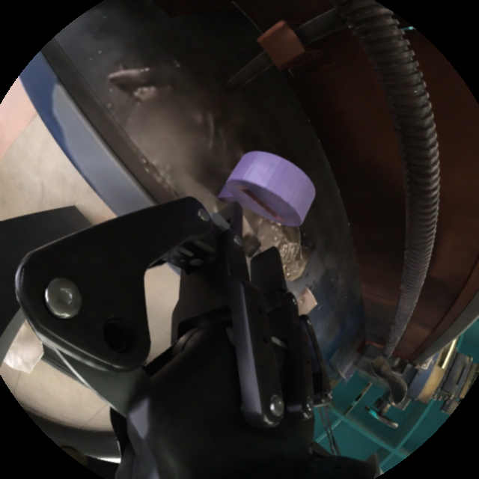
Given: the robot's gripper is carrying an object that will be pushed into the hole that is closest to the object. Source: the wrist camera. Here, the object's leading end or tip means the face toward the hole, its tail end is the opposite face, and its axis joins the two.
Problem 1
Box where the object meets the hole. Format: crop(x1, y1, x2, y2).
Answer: crop(210, 170, 310, 270)
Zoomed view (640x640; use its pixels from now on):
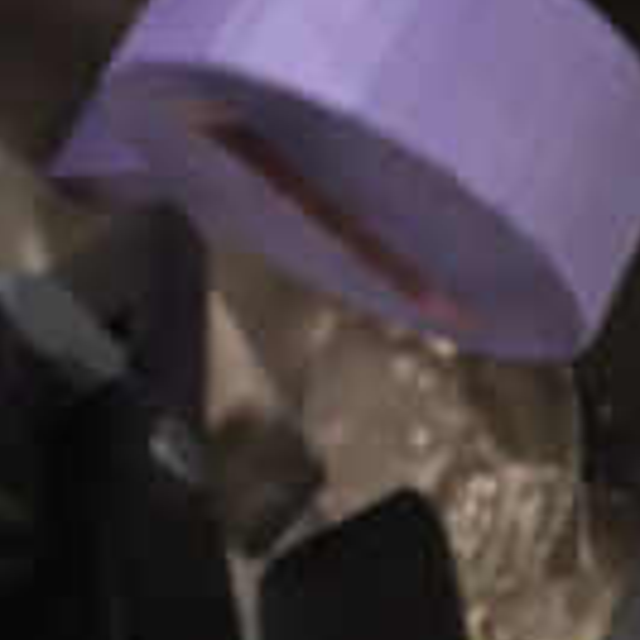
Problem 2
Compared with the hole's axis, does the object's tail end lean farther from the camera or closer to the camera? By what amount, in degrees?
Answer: 4 degrees closer
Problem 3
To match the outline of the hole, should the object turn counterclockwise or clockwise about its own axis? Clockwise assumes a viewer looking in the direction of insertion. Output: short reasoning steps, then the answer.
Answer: Across its leading end, its midline runs from (224, 356) to (283, 391)
Matched to the hole, that would run from (231, 365) to (276, 382)
So it's rolled about 21° clockwise
Answer: counterclockwise
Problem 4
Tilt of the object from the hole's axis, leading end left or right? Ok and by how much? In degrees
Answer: 11 degrees right
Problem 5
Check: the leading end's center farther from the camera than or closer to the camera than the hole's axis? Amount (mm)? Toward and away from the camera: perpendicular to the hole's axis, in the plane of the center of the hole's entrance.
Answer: 8.5 mm closer
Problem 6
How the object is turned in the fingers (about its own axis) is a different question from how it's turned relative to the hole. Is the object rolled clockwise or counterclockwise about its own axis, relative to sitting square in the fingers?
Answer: clockwise
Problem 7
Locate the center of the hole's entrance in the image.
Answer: (338, 224)
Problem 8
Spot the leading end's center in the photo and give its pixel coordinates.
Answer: (253, 373)
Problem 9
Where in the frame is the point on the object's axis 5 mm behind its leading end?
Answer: (222, 409)
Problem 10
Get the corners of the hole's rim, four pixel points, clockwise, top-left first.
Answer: (193, 124), (243, 123), (467, 316), (414, 307)
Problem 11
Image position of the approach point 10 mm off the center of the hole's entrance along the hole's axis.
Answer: (296, 298)
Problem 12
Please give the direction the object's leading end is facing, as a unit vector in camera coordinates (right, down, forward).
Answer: [0.64, -0.75, 0.14]
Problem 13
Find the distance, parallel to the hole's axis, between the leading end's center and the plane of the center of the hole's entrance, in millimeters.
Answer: 21.3 mm
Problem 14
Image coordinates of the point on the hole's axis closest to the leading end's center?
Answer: (248, 384)
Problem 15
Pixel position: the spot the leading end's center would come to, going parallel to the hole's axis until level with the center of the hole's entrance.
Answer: (348, 203)
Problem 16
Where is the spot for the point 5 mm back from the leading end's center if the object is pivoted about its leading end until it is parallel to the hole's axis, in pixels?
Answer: (230, 415)
